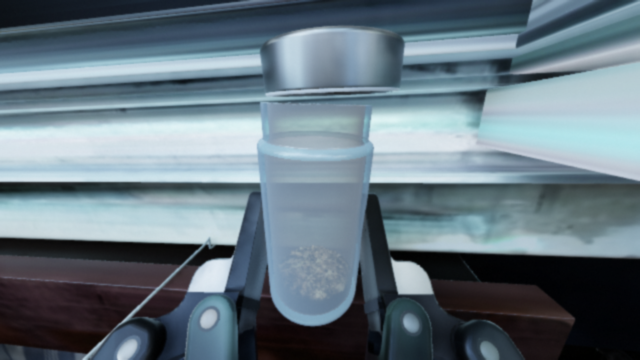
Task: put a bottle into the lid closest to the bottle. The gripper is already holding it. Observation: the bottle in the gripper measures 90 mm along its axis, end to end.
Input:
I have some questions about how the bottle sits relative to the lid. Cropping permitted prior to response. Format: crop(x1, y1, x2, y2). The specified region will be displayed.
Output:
crop(150, 40, 430, 320)
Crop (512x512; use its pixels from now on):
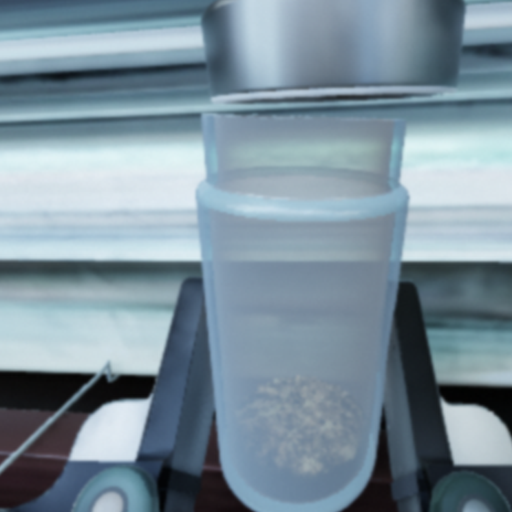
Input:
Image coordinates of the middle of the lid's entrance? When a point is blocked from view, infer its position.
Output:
(331, 98)
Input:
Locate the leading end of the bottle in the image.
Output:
(304, 116)
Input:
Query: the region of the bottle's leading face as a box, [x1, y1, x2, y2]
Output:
[201, 113, 406, 119]
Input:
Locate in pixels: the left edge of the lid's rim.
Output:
(224, 103)
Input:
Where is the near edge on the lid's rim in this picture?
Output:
(336, 93)
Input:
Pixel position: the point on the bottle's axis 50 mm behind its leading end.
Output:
(301, 336)
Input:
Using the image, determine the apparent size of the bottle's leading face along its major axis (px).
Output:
205 px
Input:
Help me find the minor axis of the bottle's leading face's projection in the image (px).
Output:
2 px
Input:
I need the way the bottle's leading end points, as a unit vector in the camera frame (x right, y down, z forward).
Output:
[0.02, -0.93, -0.36]
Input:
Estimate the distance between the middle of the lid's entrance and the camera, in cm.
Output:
7.4 cm
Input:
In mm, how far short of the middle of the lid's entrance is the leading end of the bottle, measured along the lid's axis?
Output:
2.9 mm
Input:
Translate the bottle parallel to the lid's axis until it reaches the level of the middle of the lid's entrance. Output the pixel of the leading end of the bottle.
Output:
(304, 99)
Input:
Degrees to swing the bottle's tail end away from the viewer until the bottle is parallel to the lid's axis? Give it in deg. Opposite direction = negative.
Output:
0
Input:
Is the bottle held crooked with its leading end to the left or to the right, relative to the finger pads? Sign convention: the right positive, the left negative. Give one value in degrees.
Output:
1
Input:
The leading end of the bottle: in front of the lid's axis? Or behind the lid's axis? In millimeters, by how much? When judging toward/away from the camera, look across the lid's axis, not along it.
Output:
Unclear from this view: somewhere between 8.0 mm in front and 20.0 mm behind. I'd look again from closer, or from another side.
